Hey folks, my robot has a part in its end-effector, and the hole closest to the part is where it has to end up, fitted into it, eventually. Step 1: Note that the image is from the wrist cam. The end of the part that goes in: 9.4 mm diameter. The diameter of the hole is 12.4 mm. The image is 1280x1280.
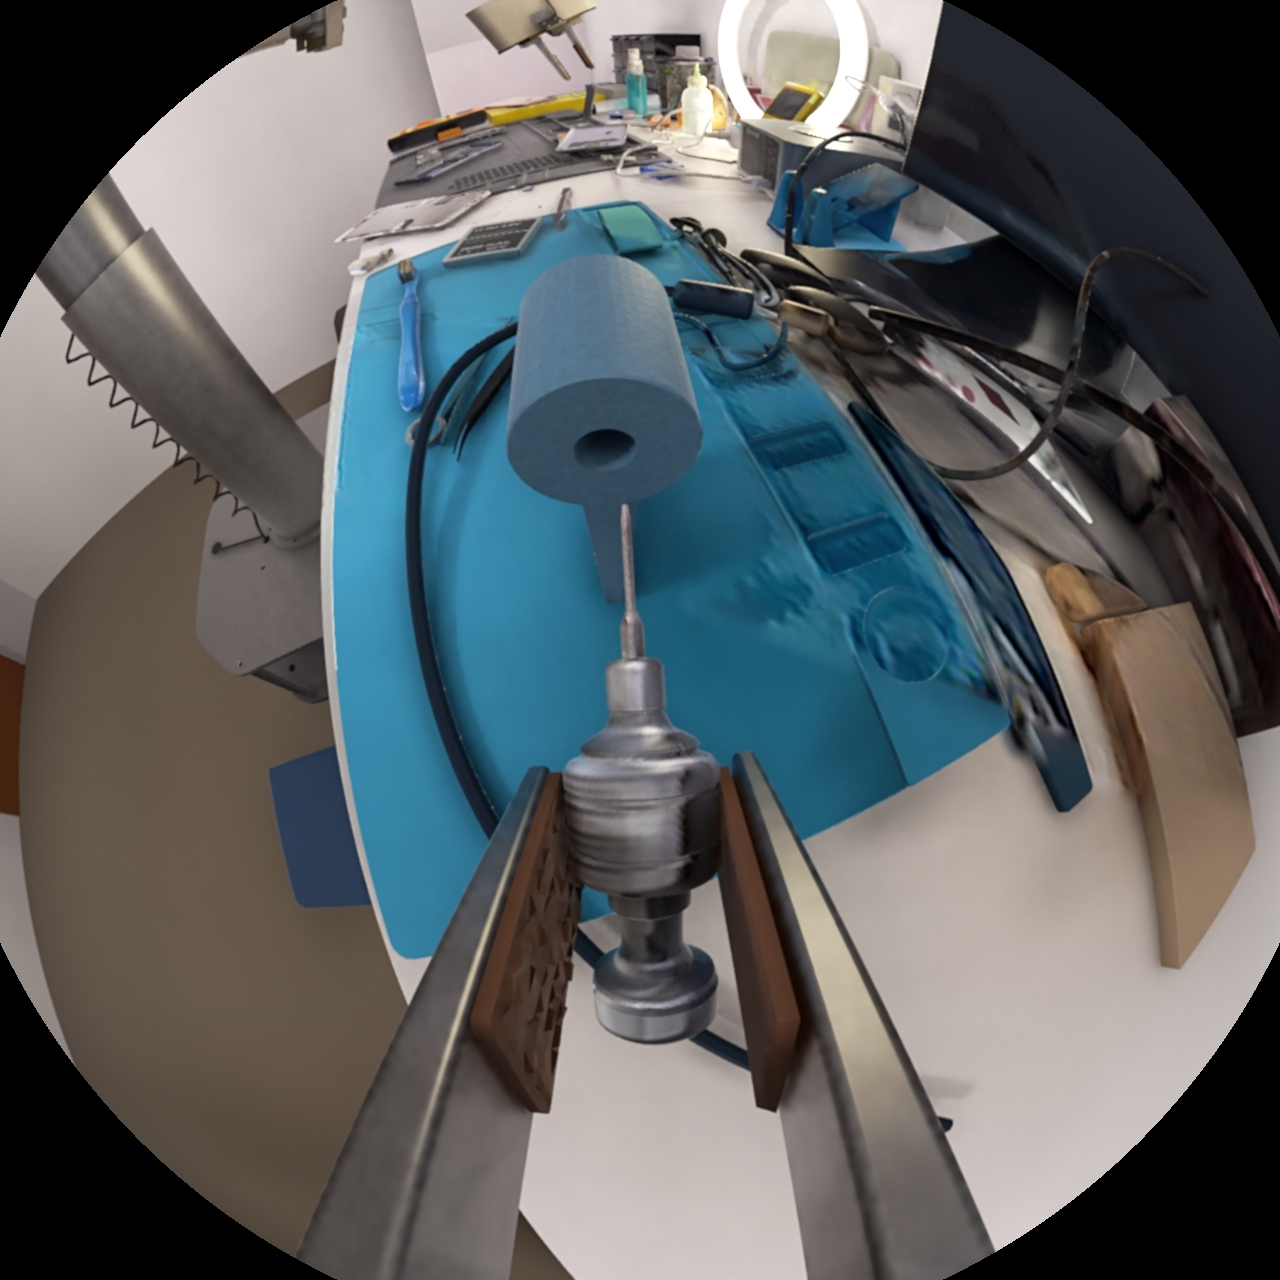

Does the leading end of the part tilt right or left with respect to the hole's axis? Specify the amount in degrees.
right, 2°
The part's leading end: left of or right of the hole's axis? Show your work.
Leading end at x=624, y=503, hole at x=605, y=450
Gap along the axis ≈ 15.3 mm
Pushed straight in, it lands at x=618, y=438
Its miss has a component of 14.2 px right
Scale that way ≈ 5.32 px/mm
Offset = 14.2 / 5.32 = 2.7 mm
Answer: right
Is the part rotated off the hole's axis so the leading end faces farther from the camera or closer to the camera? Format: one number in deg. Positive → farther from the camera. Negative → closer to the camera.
-14
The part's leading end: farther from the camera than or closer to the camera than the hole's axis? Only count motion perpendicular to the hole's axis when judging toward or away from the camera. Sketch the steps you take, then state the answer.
Leading end at x=624, y=503, hole at x=605, y=450
Gap along the axis ≈ 15.3 mm
Pushed straight in, it lands at x=618, y=438
Its miss has a component of 11.0 px closer to the camera
Scale that way ≈ 3.47 px/mm
Offset = 11.0 / 3.47 = 3.2 mm
Answer: closer
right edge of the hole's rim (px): x=637, y=448
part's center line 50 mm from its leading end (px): x=642, y=805
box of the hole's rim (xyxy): [572, 428, 637, 470]
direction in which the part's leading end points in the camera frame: [-0.06, -0.99, 0.09]
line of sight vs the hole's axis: 48°
